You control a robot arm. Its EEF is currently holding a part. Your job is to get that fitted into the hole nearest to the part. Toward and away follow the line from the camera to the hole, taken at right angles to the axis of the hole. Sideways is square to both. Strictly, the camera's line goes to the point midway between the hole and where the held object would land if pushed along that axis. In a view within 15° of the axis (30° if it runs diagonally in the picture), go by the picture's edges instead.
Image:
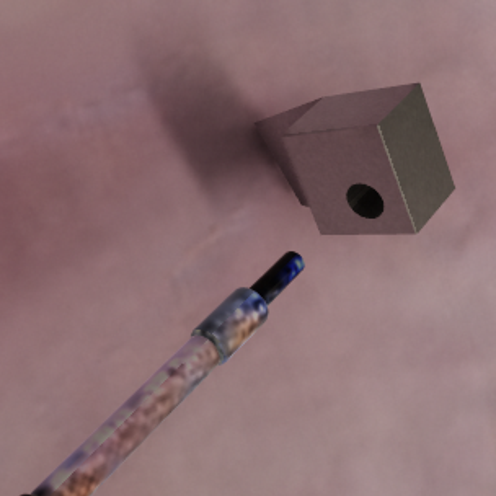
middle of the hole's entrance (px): [364, 201]
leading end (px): [296, 259]
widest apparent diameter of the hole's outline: 42 px
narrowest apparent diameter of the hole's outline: 30 px
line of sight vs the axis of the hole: 44 degrees
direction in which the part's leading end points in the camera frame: [0.64, -0.51, 0.57]
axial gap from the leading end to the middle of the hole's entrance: 34.3 mm
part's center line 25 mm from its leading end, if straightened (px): [239, 319]
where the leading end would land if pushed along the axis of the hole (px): [363, 188]
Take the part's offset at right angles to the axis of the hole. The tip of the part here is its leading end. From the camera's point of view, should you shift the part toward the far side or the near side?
The far side
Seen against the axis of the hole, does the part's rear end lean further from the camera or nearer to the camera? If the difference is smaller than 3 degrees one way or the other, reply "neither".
neither
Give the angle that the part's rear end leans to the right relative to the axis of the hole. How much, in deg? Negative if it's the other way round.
-1
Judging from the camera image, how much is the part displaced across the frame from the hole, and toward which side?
2.6 mm toward the left
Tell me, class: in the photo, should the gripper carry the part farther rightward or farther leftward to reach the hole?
It should carry it farther rightward.
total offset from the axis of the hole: 4.1 mm
